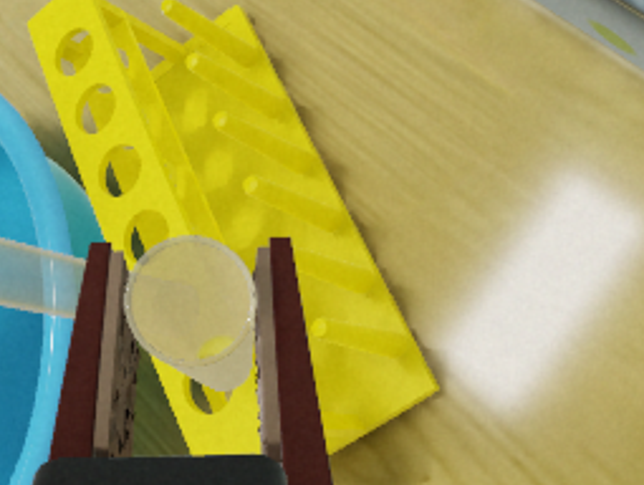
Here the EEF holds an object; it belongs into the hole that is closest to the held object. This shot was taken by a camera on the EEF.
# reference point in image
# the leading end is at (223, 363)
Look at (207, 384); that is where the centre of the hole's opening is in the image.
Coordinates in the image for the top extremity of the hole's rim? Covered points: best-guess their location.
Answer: (211, 353)
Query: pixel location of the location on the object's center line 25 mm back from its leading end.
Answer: (221, 359)
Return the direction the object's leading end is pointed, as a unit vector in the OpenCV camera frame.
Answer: [-0.10, 0.18, 0.98]
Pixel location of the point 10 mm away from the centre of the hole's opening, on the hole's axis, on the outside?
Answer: (191, 382)
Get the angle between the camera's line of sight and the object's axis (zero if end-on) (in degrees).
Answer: 3
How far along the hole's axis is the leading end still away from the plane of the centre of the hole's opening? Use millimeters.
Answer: 9.6 mm
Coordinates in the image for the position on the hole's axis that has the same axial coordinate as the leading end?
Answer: (192, 382)
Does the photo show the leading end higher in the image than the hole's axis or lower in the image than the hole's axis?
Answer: Higher
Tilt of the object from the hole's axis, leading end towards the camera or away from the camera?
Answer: Away
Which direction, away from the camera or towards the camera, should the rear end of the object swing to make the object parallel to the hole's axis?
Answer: Away
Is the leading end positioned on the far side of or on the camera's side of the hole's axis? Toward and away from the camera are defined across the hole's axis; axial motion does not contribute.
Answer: Camera's side
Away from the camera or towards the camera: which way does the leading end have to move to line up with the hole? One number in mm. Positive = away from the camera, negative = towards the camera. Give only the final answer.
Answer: 11.8
